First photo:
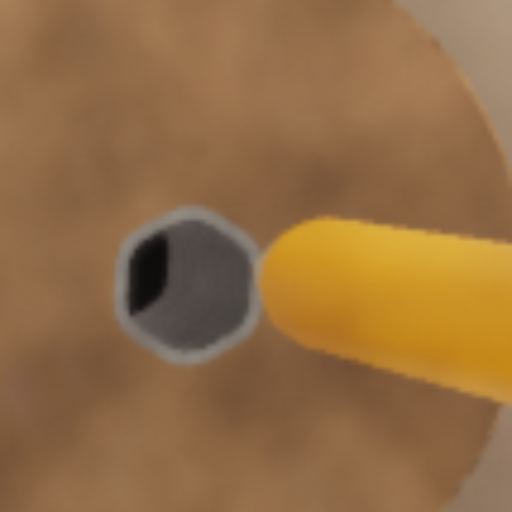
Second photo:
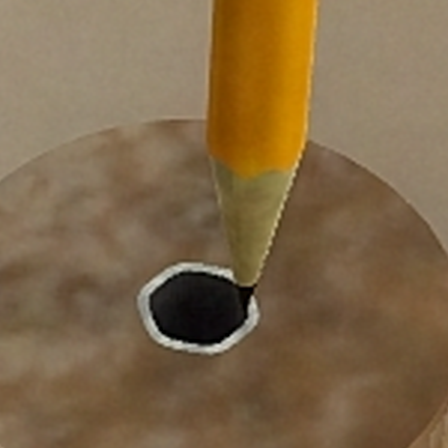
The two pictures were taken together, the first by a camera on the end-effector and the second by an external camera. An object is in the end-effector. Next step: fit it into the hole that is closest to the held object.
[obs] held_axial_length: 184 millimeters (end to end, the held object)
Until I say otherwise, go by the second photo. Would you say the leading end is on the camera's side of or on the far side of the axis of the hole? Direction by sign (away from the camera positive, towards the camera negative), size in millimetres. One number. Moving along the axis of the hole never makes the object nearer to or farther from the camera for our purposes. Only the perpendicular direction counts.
-1
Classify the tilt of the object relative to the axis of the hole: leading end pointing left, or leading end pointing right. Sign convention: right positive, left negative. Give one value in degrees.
0.0
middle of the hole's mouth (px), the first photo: (189, 285)
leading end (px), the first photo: (255, 269)
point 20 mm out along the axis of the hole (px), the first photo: (261, 308)
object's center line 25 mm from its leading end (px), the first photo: (350, 289)
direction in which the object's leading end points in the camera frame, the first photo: [-0.20, -0.04, 0.98]
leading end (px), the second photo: (243, 307)
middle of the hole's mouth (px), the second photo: (198, 307)
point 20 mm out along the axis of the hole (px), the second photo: (207, 131)
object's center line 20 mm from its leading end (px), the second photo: (256, 124)
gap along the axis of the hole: 2 mm
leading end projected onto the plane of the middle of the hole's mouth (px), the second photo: (242, 323)
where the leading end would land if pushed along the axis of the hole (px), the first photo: (248, 267)
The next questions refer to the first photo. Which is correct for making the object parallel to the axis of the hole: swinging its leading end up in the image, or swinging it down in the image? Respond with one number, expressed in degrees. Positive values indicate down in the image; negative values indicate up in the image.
-1.0
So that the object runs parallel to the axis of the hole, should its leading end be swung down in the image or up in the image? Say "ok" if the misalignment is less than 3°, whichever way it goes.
ok
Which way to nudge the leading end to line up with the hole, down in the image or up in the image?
down
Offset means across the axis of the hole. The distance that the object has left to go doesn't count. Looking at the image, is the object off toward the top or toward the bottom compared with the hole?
It's off toward the top of the image.
